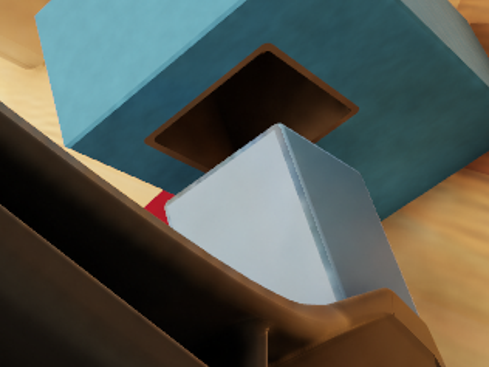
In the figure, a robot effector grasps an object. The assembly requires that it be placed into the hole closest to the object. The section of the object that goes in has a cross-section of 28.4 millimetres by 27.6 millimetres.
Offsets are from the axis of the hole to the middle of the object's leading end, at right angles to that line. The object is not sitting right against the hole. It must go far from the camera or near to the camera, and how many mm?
Near to the camera, by 1.9 mm.
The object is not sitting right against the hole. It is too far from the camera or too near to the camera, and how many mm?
Too far from the camera, by 1.9 mm.
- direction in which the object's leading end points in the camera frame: [-0.28, -0.82, 0.49]
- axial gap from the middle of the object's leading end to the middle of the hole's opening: 12.5 mm
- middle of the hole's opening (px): [255, 125]
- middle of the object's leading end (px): [264, 185]
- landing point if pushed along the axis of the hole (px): [245, 135]
